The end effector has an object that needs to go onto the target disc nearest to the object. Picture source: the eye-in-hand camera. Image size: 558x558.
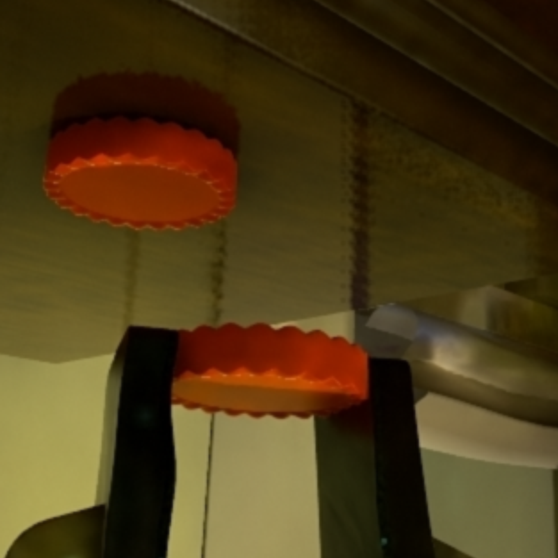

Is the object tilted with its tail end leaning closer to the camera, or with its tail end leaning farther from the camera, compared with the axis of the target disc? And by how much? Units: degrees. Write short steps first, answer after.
If it were straight, the object would be seen about 80° from end-on
It's seen about 75° from end-on
Its tail end leans 80 - 75 = 5° closer to the camera, so its leading end points farther from the camera
Answer: Closer, 5°

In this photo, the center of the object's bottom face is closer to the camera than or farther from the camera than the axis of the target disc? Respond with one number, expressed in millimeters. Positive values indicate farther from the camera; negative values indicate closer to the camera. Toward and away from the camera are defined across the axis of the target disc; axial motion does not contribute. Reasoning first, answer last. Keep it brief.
Leading end at (259, 353), target disc at (139, 198)
Gap along the axis ≈ 25.0 mm
Pushed straight on, it lands at (266, 199)
Its miss has a component of 8.4 px closer to the camera
Scale that way ≈ 2.27 px/mm
Offset = 8.4 / 2.27 = 3.7 mm
Answer: -3.7

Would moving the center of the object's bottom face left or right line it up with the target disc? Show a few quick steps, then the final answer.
Leading end at (259, 353), target disc at (139, 198)
Gap along the axis ≈ 25.0 mm
Pushed straight on, it lands at (266, 199)
Its miss has a component of 126.4 px right
Scale that way ≈ 6.13 px/mm
Offset = 126.4 / 6.13 = 20.6 mm
Answer: Left
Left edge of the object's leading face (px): (154, 346)
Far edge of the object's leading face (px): (249, 377)
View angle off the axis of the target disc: 69°
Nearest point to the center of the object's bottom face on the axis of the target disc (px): (124, 347)
